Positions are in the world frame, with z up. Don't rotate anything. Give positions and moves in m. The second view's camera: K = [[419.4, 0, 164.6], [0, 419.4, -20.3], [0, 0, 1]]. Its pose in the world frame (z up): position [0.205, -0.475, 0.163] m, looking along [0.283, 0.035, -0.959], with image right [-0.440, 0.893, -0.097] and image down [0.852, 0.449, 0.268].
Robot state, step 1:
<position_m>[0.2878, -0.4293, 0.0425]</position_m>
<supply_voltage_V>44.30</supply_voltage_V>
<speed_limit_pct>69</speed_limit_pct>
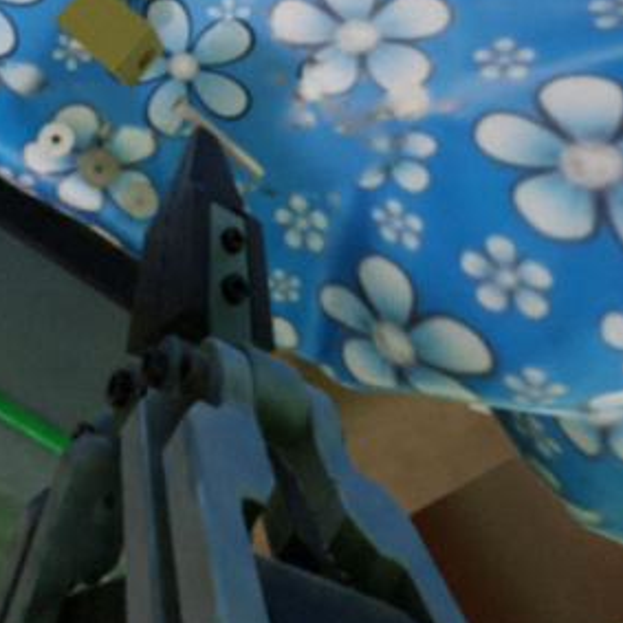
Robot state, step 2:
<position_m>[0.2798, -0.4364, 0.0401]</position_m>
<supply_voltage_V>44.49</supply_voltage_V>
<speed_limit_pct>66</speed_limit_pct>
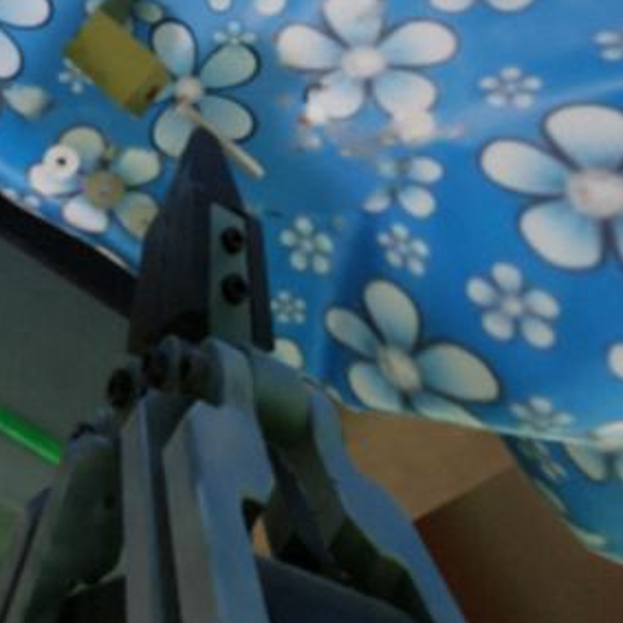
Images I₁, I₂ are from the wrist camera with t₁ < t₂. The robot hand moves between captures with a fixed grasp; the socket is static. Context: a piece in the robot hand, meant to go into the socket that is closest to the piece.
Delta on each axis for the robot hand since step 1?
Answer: [-0.0080, -0.0071, -0.0024]

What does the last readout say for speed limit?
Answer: 66%
